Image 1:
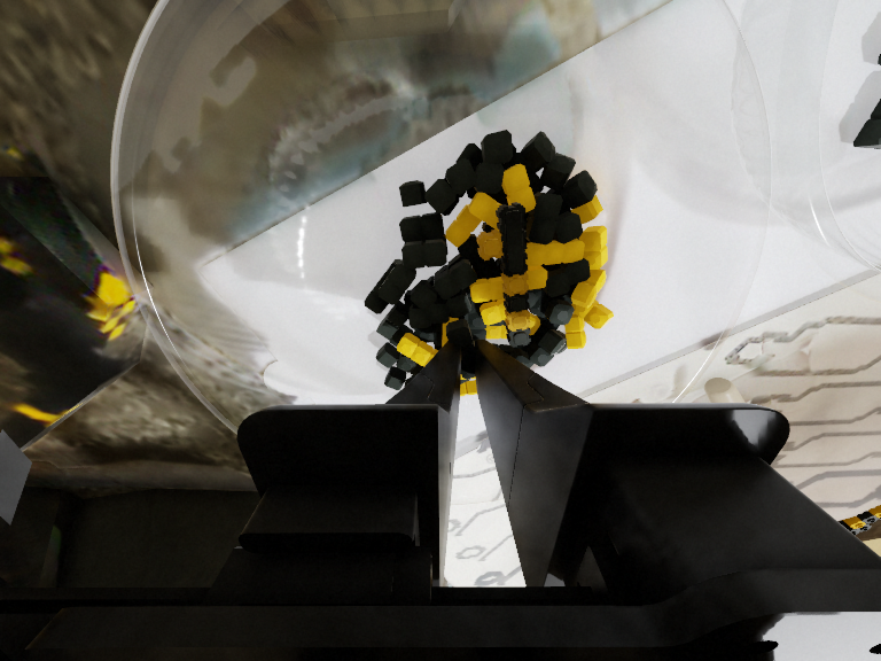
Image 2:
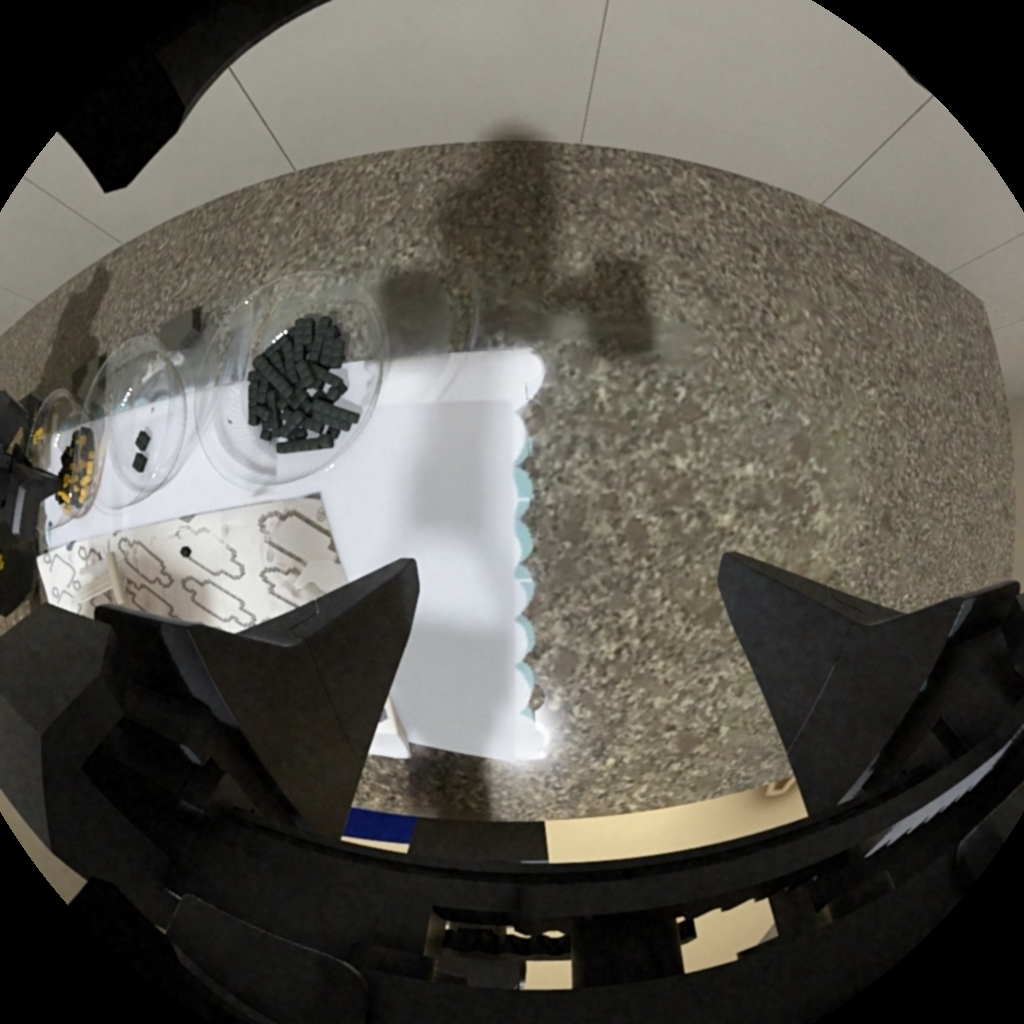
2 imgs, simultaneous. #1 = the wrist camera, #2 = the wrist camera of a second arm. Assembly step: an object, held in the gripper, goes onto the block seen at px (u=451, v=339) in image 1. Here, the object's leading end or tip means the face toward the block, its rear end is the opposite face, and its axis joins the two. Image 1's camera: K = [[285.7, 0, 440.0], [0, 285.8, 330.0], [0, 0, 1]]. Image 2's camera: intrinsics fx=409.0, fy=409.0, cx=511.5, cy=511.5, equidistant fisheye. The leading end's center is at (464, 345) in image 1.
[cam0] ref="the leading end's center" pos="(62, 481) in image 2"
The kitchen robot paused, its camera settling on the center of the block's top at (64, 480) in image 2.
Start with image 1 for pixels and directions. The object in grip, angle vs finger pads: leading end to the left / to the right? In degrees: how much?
0°
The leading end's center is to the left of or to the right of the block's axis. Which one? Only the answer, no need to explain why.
right
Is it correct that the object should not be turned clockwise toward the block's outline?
No
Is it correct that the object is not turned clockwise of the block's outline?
Yes
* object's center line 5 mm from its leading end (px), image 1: (465, 352)
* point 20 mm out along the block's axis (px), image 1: (453, 368)
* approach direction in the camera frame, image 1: [-0.01, -0.47, 0.88]
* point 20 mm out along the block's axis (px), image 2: (51, 480)
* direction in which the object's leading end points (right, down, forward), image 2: [0.01, -0.02, 1.00]
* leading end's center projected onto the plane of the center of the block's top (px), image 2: (65, 481)
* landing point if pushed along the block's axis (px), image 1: (463, 338)
